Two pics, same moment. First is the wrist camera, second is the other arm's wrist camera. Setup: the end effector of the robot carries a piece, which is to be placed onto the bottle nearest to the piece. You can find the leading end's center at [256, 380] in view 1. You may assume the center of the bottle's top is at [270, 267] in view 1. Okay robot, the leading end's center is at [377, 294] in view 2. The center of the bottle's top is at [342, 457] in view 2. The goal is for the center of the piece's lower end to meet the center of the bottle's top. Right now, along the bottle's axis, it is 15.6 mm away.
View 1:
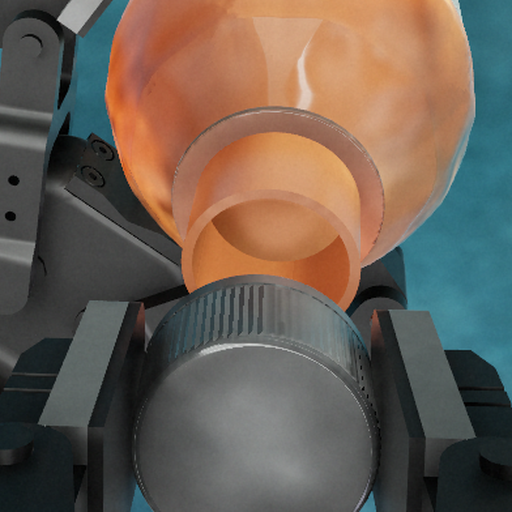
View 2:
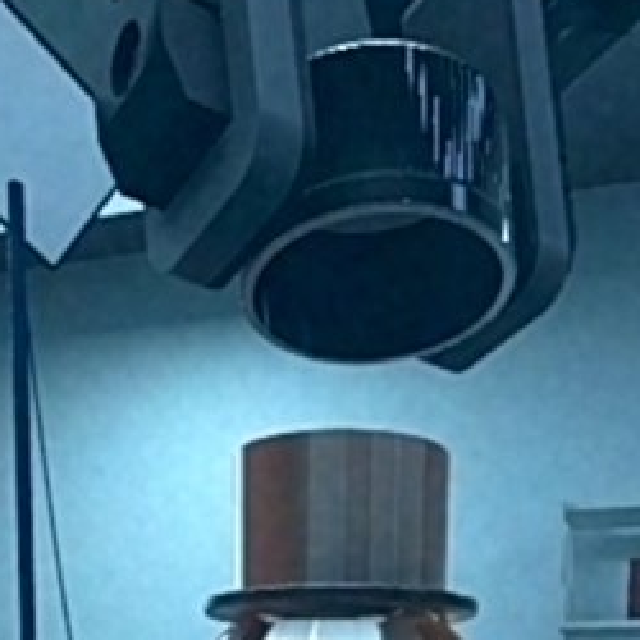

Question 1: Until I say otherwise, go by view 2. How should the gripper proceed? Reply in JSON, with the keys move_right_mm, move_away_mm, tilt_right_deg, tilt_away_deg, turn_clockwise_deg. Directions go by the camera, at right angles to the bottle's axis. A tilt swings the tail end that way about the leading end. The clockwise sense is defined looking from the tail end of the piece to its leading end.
{"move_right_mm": -3.7, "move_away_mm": 5.9, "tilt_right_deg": 4, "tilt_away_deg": -10, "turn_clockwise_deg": 0}
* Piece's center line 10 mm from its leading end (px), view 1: [255, 421]
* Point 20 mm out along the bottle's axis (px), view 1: [261, 358]
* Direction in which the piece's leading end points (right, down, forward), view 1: [0.02, -0.21, 0.98]
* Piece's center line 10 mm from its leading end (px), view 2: [371, 205]
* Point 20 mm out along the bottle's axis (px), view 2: [344, 274]
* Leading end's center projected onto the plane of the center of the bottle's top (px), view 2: [374, 444]
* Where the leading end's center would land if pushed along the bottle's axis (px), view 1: [264, 308]
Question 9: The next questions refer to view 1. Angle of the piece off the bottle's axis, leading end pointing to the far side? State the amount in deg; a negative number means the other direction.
11
